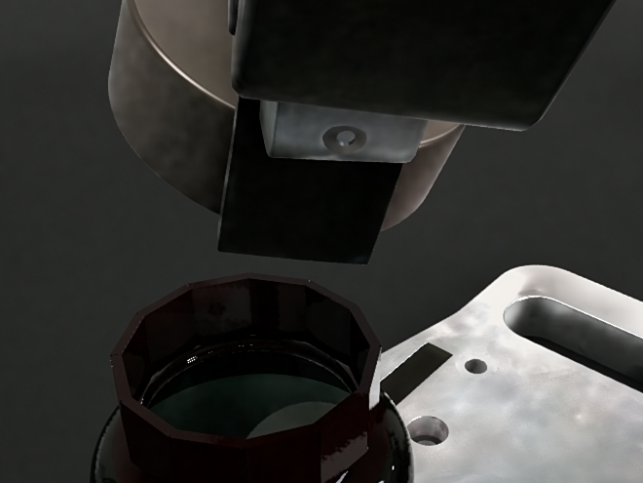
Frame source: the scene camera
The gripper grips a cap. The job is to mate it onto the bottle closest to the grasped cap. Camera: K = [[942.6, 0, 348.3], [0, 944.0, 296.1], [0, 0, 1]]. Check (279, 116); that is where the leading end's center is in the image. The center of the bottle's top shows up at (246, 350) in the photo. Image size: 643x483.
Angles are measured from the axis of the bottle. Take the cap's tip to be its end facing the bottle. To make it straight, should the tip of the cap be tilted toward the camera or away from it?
The tip should be tilted 13° toward the camera.

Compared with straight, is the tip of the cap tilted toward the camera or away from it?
The tip is tilted 13° away from the camera.

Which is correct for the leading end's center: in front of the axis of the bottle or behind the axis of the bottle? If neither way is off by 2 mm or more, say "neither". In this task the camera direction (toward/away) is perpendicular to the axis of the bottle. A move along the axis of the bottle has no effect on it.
behind

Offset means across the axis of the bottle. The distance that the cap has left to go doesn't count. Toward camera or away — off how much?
9 mm away from the camera.
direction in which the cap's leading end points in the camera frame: [-0.33, 0.63, 0.70]
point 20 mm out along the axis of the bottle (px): (240, 258)
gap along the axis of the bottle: 41 mm
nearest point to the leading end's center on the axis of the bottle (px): (232, 144)
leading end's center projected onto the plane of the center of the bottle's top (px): (286, 316)
